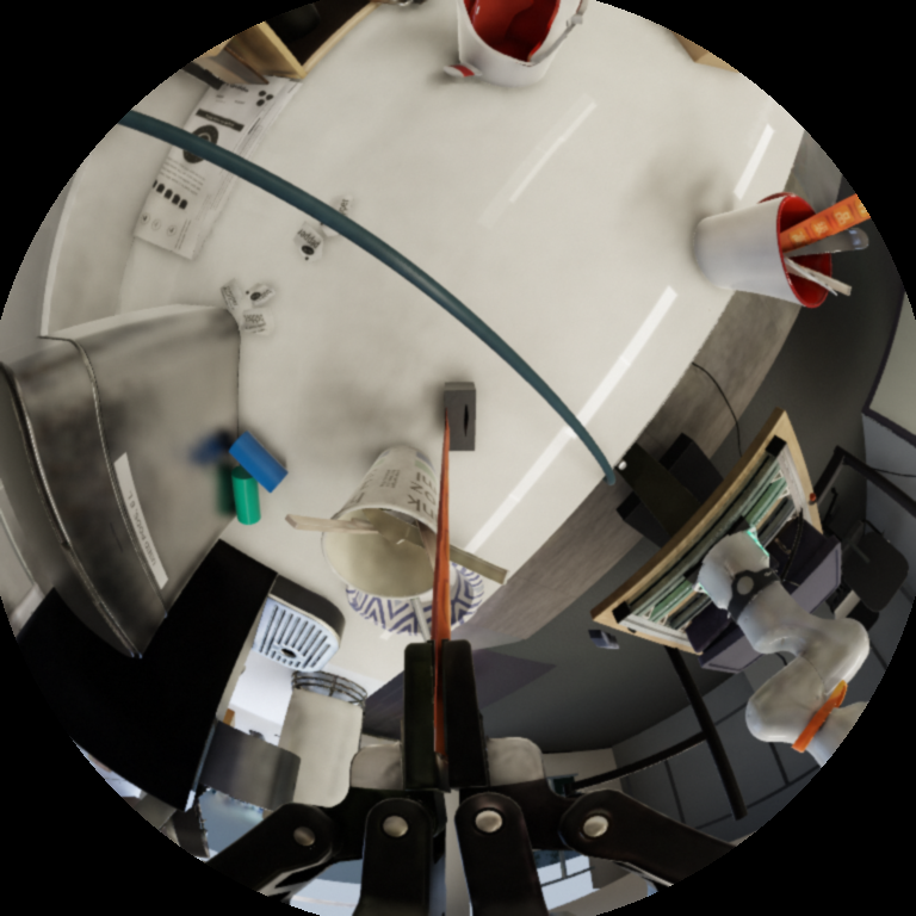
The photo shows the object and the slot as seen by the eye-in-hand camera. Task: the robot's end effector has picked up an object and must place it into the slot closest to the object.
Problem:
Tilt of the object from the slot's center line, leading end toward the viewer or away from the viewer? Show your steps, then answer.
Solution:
Leading end at [446, 423]
50 mm back along its center line: [446, 448]
If it were straight, that would be at [446, 450]
The difference has a component of 2.1 px toward the viewer
At about 1.41 px/mm, that's 2.1 / 1.41 = 1.5 mm
Its tail end leans asin(1.5 / 50) = 2° that way, so its leading end points away from the viewer
Final answer: Away
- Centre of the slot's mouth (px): [466, 420]
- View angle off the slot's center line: 20 deg
